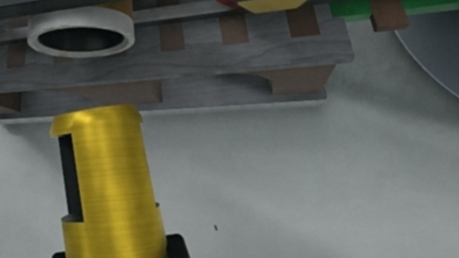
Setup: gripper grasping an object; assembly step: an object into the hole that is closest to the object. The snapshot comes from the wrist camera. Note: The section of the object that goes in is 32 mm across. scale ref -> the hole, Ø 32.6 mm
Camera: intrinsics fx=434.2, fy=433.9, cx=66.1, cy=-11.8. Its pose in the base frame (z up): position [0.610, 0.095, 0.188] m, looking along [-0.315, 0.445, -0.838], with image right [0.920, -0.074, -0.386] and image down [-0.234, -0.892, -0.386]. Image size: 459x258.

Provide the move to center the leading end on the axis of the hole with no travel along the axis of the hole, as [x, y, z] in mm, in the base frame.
[-5.8, 0.5, -3.7]

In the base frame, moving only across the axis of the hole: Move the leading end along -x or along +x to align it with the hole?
-x

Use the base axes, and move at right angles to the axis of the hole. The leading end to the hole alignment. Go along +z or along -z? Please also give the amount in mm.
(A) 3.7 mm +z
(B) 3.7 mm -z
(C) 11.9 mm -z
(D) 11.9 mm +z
B

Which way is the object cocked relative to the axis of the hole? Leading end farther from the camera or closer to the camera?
Closer

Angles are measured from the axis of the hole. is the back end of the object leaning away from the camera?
yes

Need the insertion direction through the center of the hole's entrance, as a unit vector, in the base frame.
[0.08, 1.00, 0.02]

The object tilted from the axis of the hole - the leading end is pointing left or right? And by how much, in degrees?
Left, 7.9°

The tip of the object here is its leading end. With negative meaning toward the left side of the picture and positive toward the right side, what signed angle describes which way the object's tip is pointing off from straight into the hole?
-7.9°

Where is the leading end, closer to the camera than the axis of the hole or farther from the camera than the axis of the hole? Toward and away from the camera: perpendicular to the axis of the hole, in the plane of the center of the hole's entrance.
Closer

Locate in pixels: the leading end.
(93, 111)

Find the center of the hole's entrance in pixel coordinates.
(80, 42)

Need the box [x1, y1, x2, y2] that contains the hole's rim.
[35, 27, 126, 54]

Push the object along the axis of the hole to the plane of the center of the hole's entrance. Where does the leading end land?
(91, 37)
